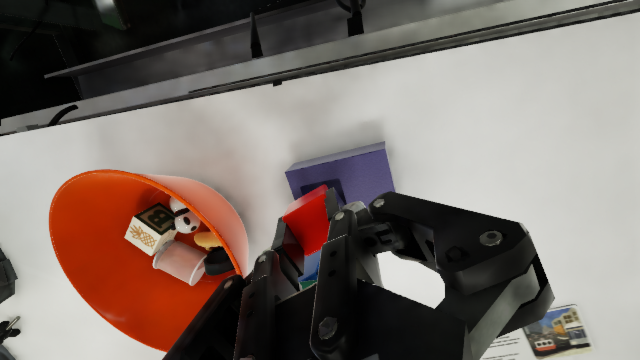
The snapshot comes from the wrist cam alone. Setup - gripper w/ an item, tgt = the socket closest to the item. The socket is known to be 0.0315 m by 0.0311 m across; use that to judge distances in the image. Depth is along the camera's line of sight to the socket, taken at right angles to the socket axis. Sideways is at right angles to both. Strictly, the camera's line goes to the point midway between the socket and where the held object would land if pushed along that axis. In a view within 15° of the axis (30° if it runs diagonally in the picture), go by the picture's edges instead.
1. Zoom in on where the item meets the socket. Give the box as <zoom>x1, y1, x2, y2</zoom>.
<zoom>260, 160, 360, 260</zoom>
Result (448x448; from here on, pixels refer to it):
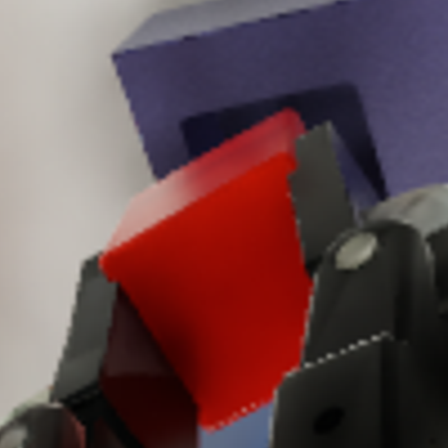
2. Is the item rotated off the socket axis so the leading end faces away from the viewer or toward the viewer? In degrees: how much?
13.4 degrees away
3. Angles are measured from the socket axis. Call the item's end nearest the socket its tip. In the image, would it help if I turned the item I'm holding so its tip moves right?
Yes
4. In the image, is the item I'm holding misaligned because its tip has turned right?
No
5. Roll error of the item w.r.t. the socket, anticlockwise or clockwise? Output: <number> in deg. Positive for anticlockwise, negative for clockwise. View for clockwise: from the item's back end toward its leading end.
14.9
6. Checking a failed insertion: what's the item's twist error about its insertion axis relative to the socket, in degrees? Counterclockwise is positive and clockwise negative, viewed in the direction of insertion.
14.9°
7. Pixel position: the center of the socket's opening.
[290, 183]
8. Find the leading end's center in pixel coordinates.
[257, 230]
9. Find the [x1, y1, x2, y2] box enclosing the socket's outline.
[176, 80, 404, 278]
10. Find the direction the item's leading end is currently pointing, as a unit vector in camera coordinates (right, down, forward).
[0.04, -0.19, 0.98]
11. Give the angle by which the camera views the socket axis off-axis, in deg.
28.1
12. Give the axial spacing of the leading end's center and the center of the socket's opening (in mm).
17
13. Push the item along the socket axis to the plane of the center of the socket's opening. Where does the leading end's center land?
[280, 184]
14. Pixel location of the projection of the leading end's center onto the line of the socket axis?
[268, 230]
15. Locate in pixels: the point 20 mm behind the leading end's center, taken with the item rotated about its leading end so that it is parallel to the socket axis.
[224, 296]
